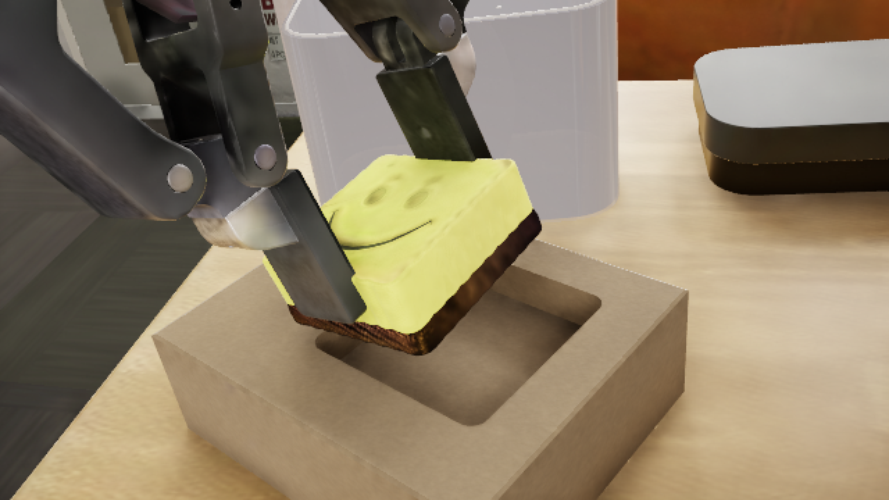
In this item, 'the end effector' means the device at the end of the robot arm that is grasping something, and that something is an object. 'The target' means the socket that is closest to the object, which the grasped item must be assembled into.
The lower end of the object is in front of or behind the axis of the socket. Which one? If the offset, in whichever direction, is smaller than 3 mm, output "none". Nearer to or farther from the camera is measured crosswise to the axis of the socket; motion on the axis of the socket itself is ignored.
behind
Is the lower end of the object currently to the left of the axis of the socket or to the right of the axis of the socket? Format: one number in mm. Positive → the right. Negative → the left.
-8.7
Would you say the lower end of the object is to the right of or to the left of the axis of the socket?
left
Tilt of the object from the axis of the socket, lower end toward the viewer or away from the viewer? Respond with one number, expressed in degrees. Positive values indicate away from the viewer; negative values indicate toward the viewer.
-3
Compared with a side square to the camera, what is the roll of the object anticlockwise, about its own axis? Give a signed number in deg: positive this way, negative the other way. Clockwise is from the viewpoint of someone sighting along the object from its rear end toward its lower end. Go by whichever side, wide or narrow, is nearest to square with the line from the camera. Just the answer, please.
34
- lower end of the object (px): (416, 275)
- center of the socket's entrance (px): (457, 321)
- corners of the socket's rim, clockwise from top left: (307, 343), (444, 240), (608, 300), (475, 431)
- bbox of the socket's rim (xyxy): [307, 240, 608, 431]
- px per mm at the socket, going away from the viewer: 2.4
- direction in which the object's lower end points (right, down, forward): [0.37, 0.79, 0.49]
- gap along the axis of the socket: 12.7 mm
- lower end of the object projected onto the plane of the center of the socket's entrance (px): (423, 313)
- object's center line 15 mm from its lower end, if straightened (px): (408, 227)
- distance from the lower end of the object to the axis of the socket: 10.5 mm
